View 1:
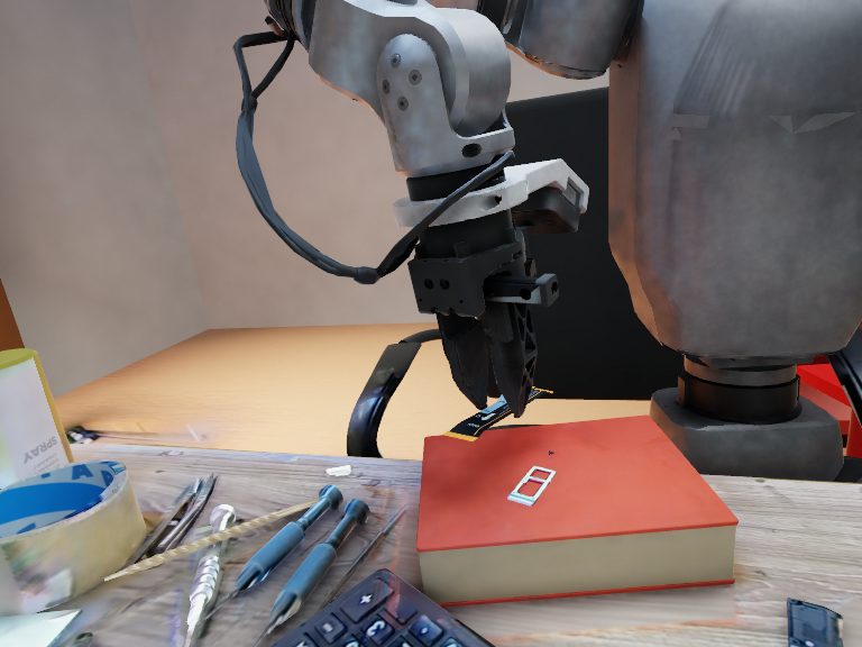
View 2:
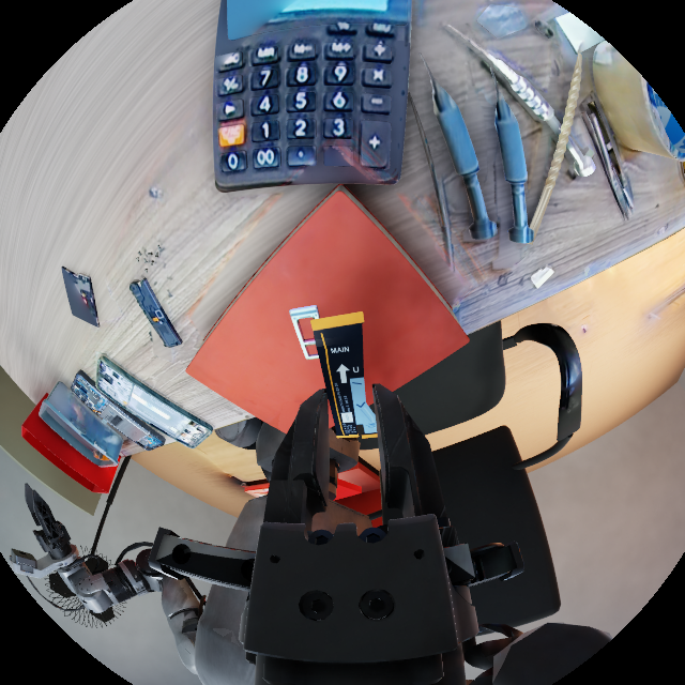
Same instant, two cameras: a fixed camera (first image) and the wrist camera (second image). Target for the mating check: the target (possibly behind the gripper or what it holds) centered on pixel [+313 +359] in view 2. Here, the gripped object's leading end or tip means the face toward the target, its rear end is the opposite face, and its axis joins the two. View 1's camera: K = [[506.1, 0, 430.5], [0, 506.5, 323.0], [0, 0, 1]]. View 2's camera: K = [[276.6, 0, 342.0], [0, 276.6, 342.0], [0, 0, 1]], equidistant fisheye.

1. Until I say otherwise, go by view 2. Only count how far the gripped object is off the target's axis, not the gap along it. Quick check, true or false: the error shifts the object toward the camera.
True
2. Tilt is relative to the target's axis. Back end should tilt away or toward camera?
toward
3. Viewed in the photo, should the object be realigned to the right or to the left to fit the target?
Left
